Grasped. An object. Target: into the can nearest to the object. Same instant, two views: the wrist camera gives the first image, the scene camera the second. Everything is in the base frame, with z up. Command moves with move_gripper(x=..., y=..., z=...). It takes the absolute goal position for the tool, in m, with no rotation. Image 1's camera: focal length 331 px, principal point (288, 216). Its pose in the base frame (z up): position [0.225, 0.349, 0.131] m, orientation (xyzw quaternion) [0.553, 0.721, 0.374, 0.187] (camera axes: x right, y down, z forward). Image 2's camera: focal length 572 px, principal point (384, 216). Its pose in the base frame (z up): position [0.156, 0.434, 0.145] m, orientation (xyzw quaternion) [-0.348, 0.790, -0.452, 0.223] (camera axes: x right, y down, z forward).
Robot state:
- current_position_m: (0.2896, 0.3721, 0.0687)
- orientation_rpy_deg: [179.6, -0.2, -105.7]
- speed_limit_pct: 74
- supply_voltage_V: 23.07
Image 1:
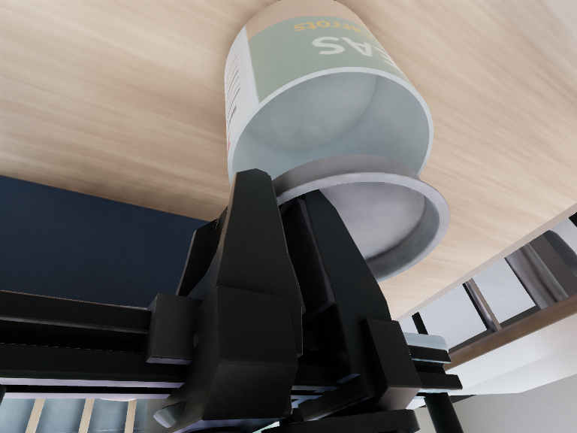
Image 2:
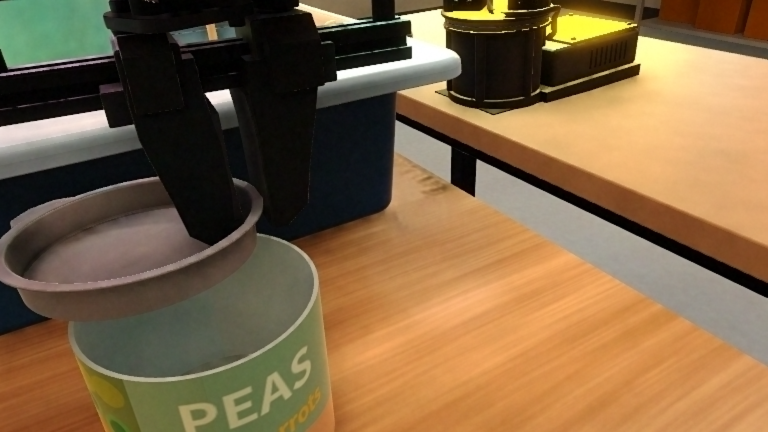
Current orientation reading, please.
[179.6, -0.2, -105.7]

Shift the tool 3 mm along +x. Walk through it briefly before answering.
Now at (0.2896, 0.3721, 0.0687)
Move by (0.0030, 0.0000, 0.0000)
x: 0.2896 + 0.0030 = 0.2926
y: 0.3721 + 0.0000 = 0.3721
z: 0.0687 + 0.0000 = 0.0687
Answer: move_gripper(x=0.2926, y=0.3721, z=0.0687)
